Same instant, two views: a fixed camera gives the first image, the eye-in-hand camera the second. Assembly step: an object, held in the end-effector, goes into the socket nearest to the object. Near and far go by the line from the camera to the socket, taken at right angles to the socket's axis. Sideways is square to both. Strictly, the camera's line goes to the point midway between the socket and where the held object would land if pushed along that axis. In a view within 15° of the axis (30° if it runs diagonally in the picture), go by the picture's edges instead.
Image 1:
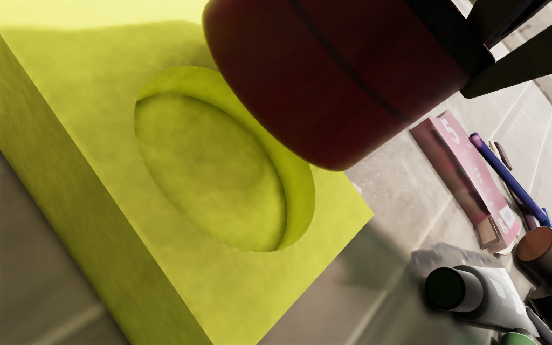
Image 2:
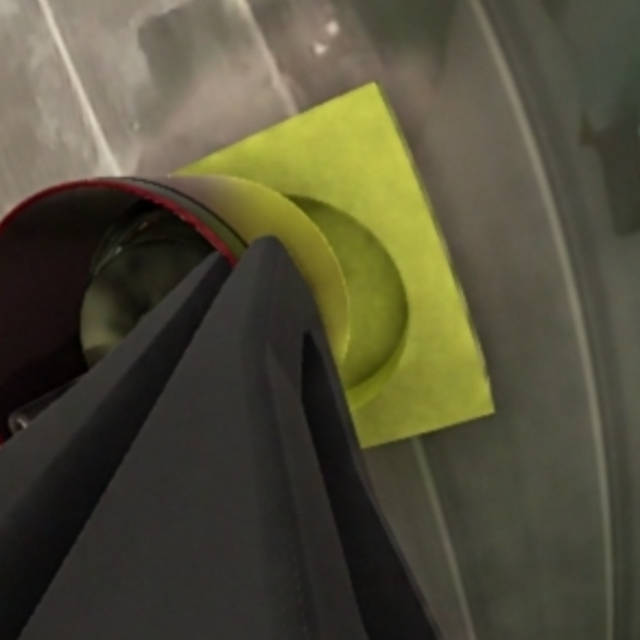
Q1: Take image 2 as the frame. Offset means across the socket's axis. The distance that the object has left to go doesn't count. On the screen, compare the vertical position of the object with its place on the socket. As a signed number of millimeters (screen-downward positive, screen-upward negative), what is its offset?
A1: -8 mm
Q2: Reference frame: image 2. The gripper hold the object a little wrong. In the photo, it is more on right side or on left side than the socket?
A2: Left side
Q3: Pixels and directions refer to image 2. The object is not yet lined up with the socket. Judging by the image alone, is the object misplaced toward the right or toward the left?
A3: Toward the left
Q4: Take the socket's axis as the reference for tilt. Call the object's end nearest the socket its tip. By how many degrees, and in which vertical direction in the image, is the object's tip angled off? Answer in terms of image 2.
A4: 8° down
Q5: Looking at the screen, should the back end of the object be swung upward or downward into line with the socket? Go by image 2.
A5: downward
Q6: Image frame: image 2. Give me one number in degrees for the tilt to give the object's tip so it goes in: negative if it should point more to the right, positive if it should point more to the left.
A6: +4°
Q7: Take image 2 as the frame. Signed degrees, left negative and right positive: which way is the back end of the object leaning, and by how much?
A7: -4°
